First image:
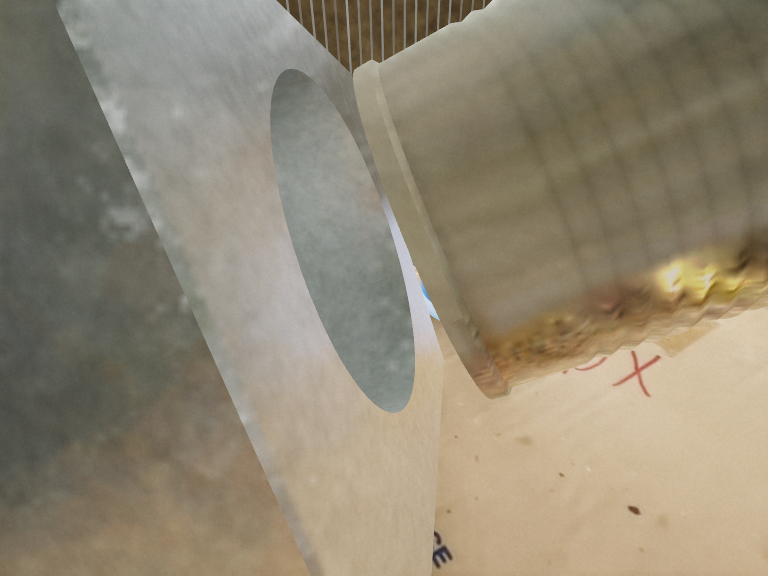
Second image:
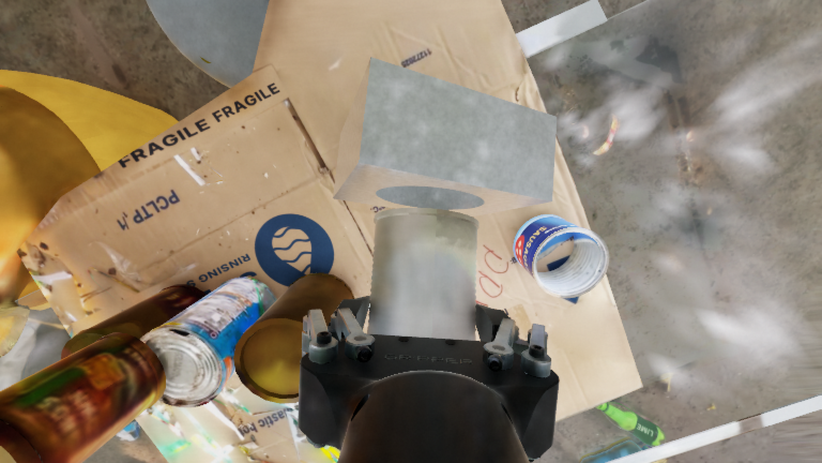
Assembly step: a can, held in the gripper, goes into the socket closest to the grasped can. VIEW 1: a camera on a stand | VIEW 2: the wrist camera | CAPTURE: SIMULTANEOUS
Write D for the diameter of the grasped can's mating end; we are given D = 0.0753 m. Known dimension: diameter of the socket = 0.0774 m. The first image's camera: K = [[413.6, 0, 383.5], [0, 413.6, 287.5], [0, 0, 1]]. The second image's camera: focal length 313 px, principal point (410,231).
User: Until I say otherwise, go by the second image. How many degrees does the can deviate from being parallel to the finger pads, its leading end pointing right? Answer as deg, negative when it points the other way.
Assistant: 1
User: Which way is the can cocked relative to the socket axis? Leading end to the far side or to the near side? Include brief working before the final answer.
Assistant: If it were straight, the can would be seen about 82° from end-on
It's seen about 77° from end-on
Its rear end leans 82 - 77 = 5° to the near side, so its leading end points to the far side
=> far side
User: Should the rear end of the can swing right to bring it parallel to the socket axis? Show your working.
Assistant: Leading end at (426,221)
50 mm back along its center line: (421,291)
If it were straight, that would be at (419,291)
The difference has a component of 2.0 px right
At about 1.42 px/mm, that's 2.0 / 1.42 = 1.4 mm
Its rear end leans asin(1.4 / 50) = 2° that way, so its leading end points left
=> no
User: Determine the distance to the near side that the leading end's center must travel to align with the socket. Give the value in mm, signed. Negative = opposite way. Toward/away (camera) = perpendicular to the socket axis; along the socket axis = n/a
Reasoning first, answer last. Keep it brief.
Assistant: The second image: leading end at (426,221), socket at (429,199)
The first image: leading end at (433,234), socket at (363,242)
Let g be the gap along the axis, d the offset away from the second image's camera, and s the offset to the right in the second image
s ≈ -0.9 mm
In the second image it looks 16.3 mm out along the axis: 0.98 g + 0.2 d = 16.3
In the first image it looks 3.2 mm across the axis (down is positive): 0.89 d - 0.46 s = 3.2
Solving: g = 16.0 mm, d = 3.1 mm
=> 3.1
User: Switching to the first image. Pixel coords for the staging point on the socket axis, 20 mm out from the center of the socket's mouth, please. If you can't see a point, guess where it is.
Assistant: (446,215)
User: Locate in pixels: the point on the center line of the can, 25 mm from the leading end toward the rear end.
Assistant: (544,186)
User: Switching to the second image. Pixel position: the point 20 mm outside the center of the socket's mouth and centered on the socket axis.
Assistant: (426,226)
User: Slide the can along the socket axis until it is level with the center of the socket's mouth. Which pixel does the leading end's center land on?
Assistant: (428,200)
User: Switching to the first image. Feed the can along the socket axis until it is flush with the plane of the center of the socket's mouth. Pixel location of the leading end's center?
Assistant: (367,255)
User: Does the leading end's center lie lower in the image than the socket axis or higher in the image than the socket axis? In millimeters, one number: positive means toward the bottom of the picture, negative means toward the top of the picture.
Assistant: 3.1
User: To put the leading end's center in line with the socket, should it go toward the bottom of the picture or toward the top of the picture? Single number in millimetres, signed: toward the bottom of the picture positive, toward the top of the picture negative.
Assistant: -3.1
